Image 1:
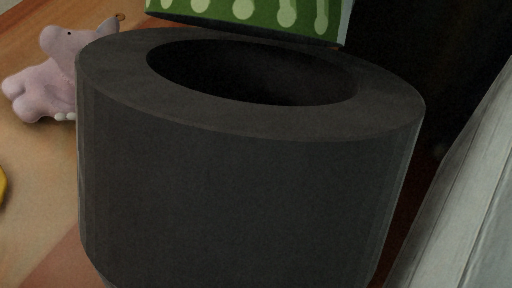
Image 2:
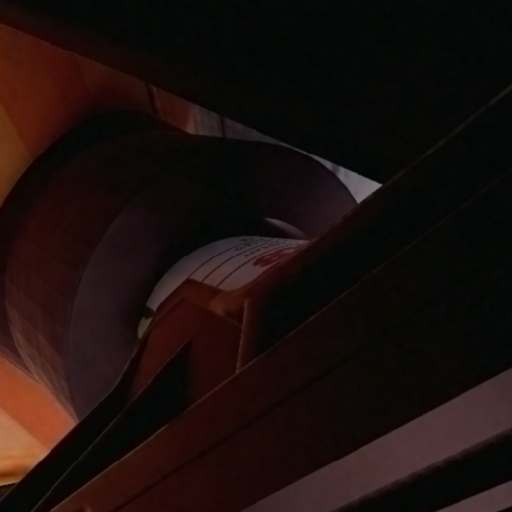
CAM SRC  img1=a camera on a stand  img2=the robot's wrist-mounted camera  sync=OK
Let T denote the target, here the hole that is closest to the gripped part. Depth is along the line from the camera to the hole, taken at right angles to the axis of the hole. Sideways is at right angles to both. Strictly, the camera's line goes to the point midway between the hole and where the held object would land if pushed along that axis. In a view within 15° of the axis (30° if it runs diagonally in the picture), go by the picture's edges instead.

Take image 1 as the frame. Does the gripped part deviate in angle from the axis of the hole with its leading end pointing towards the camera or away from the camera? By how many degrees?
Towards, 14°
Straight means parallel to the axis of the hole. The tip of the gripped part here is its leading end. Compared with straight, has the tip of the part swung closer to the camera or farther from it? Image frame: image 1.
closer
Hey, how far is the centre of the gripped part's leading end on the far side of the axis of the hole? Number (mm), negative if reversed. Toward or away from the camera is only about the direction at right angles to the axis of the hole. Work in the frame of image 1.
+5.1
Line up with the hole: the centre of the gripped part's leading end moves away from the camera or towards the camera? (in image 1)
Towards
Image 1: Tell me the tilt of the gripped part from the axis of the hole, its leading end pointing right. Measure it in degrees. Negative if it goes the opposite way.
-1
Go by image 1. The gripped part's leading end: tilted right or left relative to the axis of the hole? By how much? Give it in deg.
Left, 1°
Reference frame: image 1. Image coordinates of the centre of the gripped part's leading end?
(244, 31)
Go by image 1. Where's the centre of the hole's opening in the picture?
(254, 66)
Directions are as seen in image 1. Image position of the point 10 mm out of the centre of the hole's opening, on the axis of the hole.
(258, 36)
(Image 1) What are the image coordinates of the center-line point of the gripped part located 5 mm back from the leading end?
(247, 15)
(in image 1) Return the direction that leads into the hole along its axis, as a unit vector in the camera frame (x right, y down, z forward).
[-0.14, 0.90, 0.42]
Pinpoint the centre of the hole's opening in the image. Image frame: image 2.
(249, 333)
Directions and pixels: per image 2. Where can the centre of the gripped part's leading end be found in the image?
(249, 351)
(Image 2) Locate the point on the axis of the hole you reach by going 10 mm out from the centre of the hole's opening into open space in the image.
(268, 343)
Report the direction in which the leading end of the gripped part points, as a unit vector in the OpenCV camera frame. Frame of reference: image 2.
[-0.45, -0.21, 0.87]
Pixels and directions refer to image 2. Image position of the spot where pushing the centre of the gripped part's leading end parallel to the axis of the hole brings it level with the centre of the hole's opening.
(230, 341)
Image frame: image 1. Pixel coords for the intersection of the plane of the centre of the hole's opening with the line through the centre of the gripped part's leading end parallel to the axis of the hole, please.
(241, 60)
